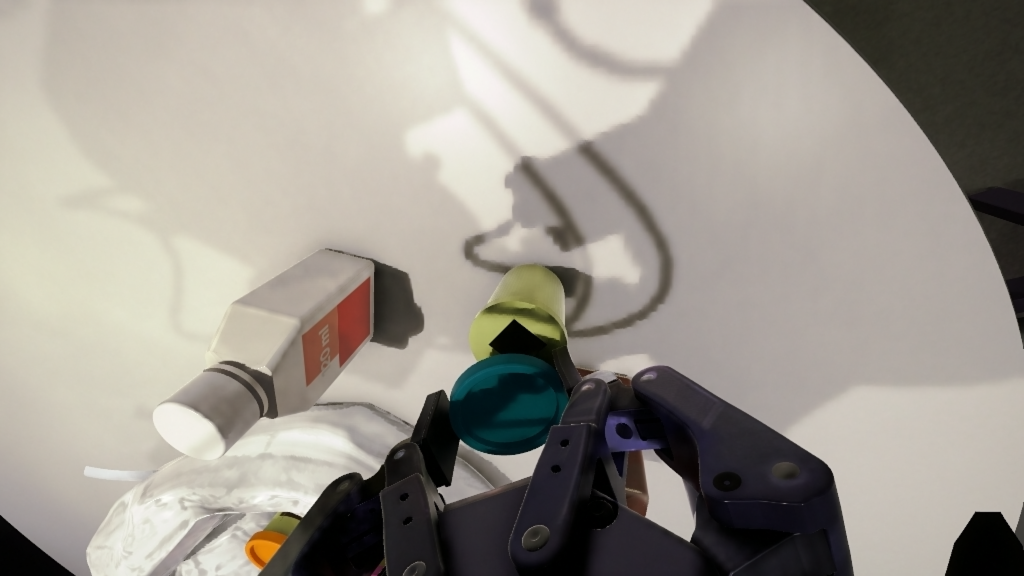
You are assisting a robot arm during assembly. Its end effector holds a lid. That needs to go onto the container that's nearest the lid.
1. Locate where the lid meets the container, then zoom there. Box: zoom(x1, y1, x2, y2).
zoom(390, 230, 650, 490)
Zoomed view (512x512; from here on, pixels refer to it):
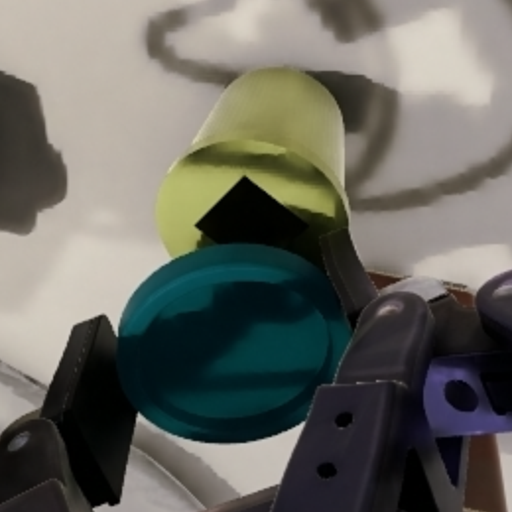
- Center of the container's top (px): (250, 225)
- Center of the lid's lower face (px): (233, 337)
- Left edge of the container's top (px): (156, 200)
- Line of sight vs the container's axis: 36°
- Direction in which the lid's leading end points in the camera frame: [-0.10, -0.45, 0.89]
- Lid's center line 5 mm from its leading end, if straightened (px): (229, 353)
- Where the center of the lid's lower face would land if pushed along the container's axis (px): (247, 280)
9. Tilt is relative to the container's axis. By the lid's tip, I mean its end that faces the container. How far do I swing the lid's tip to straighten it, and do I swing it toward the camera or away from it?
4°, toward the camera
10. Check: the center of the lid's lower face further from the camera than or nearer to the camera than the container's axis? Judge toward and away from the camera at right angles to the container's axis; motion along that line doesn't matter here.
Further
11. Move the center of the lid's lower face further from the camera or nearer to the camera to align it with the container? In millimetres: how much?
Nearer, 15.8 mm
